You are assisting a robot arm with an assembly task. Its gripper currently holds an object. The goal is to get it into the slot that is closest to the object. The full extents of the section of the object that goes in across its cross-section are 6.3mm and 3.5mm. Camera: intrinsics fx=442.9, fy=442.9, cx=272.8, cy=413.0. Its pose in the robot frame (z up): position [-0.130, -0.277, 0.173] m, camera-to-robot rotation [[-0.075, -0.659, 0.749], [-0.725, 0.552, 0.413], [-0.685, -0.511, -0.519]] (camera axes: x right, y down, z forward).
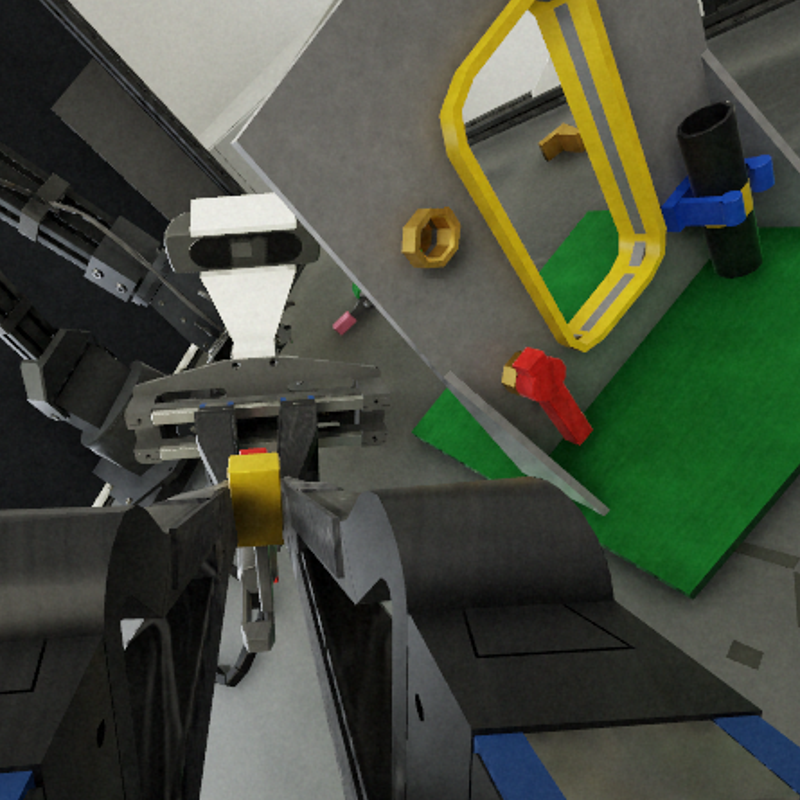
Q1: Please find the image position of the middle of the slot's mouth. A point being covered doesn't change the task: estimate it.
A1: [256, 604]
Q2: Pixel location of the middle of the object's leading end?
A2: [267, 607]
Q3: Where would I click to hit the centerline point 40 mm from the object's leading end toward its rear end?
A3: [256, 489]
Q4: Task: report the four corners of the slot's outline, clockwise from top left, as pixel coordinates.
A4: [249, 590], [264, 589], [265, 619], [248, 620]
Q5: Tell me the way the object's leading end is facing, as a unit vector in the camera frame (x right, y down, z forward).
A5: [0.06, 0.90, 0.43]
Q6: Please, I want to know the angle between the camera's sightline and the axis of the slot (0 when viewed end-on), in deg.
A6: 38°
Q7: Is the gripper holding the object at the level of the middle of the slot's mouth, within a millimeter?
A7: yes
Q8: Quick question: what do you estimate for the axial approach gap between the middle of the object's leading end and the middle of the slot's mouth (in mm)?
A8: 0.6 mm
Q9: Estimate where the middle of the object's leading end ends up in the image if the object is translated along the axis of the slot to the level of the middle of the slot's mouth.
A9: [268, 608]
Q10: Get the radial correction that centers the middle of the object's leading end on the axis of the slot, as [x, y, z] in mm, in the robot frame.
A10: [1.8, 2.6, 1.7]
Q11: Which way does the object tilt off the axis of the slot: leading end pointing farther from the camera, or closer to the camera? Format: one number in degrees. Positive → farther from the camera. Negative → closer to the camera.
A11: -3
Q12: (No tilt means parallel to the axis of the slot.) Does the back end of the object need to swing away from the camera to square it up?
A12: No
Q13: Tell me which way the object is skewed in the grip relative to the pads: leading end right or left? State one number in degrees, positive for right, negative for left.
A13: 1
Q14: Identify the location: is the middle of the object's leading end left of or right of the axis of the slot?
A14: right
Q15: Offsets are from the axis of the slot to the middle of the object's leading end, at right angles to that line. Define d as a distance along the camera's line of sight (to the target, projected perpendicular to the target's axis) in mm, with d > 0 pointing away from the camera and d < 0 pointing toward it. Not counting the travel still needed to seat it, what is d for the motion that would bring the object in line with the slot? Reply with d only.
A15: 2.1
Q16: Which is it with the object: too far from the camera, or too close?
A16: Too close to the camera, 2.1 mm.
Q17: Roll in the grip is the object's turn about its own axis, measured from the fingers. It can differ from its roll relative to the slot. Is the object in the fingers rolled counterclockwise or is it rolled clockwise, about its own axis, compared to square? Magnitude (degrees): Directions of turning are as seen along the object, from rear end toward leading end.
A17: clockwise, 1°
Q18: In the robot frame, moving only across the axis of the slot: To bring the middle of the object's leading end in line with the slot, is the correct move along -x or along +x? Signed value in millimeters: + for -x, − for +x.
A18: -1.8
